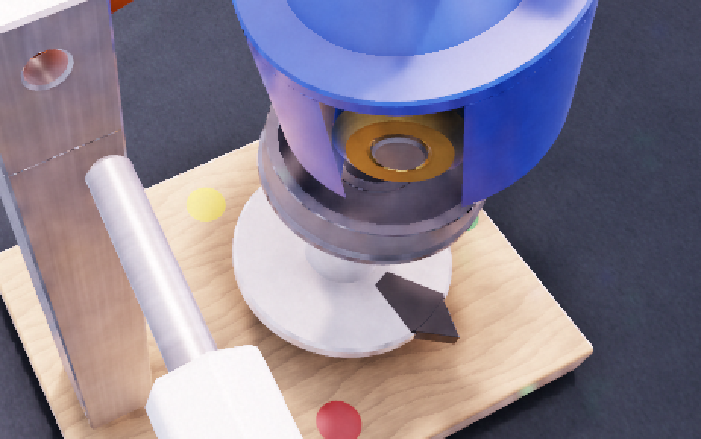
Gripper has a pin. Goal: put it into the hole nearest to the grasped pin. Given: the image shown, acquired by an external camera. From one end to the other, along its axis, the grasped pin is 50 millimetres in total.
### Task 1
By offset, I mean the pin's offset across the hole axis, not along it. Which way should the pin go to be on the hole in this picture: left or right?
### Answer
left
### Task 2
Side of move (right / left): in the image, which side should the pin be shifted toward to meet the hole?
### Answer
Left
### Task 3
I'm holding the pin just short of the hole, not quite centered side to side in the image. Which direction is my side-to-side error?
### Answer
Rightward.
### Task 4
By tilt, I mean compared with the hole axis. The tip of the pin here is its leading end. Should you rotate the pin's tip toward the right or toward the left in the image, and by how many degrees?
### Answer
Toward the left, 4°
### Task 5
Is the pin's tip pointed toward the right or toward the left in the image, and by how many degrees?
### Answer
Toward the right, 4°
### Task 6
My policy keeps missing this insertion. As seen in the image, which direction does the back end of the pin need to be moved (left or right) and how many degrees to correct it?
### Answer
Right, 4 degrees
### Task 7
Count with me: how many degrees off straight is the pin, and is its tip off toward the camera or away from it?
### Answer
4 degrees, toward the camera.
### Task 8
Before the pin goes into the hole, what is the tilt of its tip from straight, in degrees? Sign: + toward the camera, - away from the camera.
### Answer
+4°
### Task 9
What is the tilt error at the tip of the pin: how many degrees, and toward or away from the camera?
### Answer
4° toward the camera
